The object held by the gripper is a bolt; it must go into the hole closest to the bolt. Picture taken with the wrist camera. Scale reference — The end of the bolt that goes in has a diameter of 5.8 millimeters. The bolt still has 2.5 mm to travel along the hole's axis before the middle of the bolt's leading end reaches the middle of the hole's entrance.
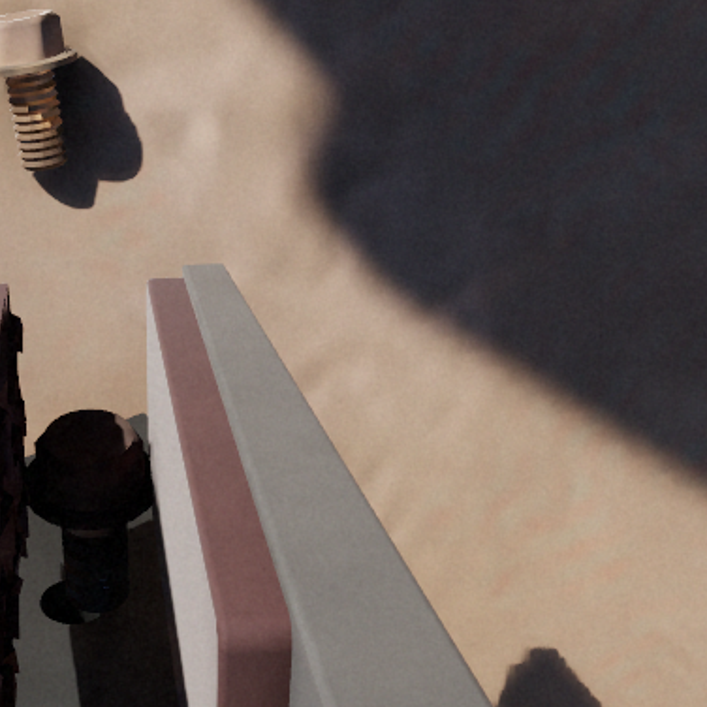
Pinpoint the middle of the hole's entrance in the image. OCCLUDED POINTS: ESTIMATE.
(74, 601)

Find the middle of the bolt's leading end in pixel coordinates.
(98, 594)

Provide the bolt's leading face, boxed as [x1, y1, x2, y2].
[66, 573, 129, 617]

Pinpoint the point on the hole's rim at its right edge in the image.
(108, 598)

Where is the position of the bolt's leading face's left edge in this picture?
(66, 597)

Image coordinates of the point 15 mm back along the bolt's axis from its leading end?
(90, 467)

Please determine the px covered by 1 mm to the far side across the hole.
6.9

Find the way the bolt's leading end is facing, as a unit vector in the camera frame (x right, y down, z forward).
[0.03, 0.74, 0.68]

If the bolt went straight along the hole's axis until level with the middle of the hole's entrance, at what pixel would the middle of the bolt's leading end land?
(99, 615)

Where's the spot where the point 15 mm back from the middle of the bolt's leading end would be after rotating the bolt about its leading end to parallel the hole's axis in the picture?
(90, 459)

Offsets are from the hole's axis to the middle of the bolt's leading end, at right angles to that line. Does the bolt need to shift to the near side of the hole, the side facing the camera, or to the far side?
far

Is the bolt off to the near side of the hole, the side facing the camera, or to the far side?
near

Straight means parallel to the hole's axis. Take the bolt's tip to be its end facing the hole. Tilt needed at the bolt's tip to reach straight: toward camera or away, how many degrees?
Toward, 4°

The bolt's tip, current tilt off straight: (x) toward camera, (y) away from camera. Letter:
y
